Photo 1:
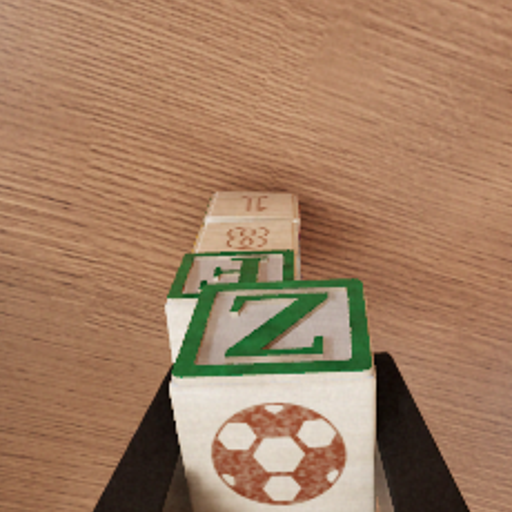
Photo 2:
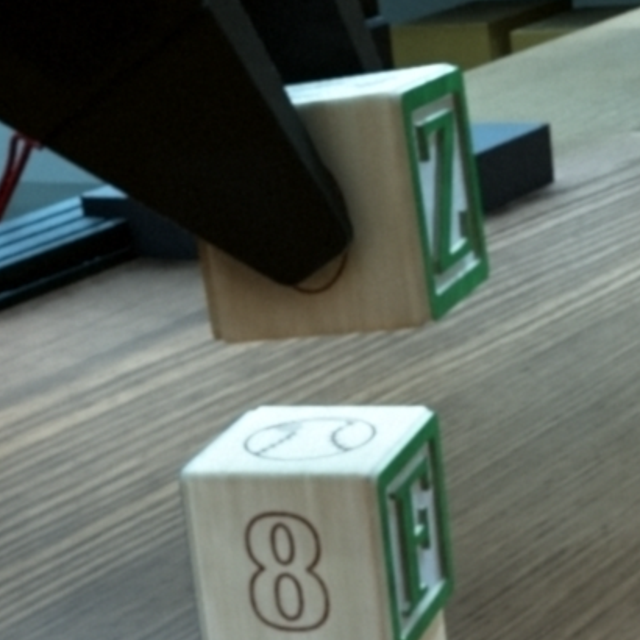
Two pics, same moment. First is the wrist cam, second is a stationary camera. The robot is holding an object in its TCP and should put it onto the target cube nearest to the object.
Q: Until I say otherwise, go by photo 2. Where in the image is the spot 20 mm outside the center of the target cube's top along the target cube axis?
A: x=292, y=303
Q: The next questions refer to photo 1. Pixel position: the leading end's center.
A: x=288, y=348
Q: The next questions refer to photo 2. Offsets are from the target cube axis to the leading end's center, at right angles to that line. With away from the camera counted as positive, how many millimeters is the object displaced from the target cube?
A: -16.6 mm
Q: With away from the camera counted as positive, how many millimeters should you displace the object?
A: 16.6 mm
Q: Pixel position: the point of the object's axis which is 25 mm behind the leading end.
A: x=327, y=125
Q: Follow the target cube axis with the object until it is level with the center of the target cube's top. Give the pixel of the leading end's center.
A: x=374, y=467
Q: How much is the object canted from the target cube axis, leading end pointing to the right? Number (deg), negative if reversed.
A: 2
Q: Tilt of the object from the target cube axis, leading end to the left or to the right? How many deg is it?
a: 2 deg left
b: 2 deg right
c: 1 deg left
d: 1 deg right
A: b
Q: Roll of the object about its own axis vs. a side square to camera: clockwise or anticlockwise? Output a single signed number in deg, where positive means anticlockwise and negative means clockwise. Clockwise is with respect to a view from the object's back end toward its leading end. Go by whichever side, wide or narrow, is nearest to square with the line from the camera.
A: -19
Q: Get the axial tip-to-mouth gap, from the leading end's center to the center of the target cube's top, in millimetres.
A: 22.0 mm
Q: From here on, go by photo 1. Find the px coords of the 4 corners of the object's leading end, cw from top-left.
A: x=201, y=282, x=364, y=276, x=365, y=406, x=220, y=412
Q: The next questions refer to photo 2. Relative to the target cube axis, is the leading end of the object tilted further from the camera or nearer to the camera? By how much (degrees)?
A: Nearer, 5 deg
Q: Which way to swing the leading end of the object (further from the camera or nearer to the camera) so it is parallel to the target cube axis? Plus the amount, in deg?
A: Further, 5 deg
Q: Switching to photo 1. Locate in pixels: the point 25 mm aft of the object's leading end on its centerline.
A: x=280, y=435
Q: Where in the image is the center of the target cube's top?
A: x=235, y=355
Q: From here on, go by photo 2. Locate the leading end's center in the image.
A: x=356, y=312
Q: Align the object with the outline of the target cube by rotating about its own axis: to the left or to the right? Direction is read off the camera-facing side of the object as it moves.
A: Left
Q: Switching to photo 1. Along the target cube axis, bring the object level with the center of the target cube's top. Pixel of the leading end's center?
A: x=286, y=299
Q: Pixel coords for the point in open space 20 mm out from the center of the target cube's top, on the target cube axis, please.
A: x=229, y=405
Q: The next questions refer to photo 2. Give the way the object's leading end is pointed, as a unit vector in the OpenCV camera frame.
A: [0.17, 0.96, 0.21]
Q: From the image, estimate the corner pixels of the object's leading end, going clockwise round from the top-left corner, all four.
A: x=212, y=347, x=288, y=297, x=491, y=278, x=433, y=328
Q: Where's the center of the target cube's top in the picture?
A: x=309, y=436
